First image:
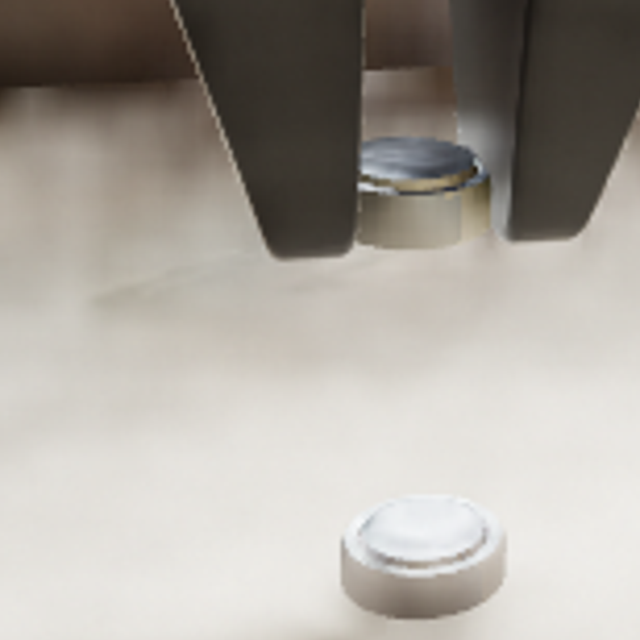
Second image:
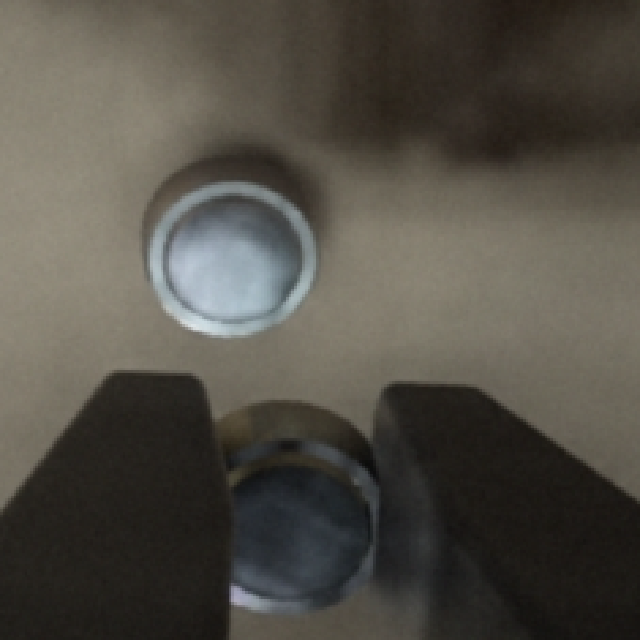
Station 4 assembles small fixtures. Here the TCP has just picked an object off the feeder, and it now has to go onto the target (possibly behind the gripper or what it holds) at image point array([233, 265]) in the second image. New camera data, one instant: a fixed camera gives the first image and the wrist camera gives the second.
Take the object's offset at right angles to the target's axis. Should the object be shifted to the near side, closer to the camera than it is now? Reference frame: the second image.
Yes

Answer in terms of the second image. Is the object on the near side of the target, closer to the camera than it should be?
No
